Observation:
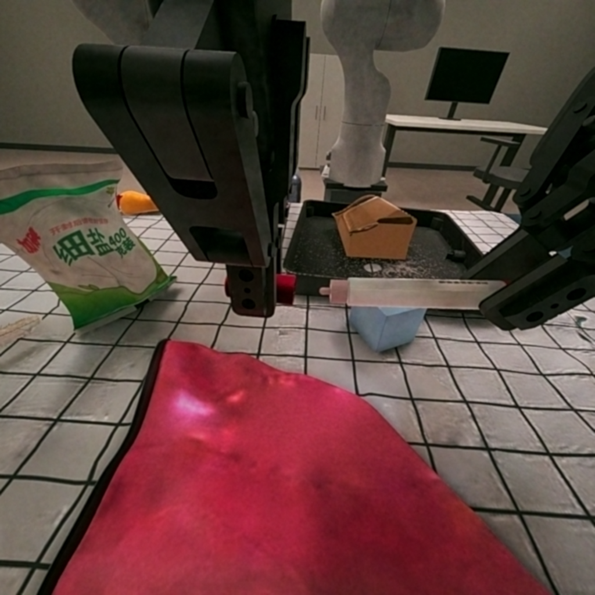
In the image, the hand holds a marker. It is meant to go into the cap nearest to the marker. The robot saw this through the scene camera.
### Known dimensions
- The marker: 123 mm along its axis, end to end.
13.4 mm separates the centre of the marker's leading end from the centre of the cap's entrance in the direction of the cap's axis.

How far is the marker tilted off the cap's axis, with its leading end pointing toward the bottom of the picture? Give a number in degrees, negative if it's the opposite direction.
4
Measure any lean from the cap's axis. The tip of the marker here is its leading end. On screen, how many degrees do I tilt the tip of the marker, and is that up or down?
4°, up
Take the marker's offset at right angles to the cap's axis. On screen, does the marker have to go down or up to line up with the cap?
Down
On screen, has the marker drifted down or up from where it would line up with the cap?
Up
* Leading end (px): (319, 290)
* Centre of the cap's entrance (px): (294, 290)
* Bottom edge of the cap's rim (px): (293, 303)
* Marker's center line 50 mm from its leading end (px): (413, 293)
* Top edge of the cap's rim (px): (295, 277)
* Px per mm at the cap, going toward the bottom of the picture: 1.9
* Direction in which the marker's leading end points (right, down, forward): [-1.00, -0.03, 0.07]
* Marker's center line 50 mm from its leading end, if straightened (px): (411, 299)
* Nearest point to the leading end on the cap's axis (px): (319, 292)
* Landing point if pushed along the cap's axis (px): (294, 288)
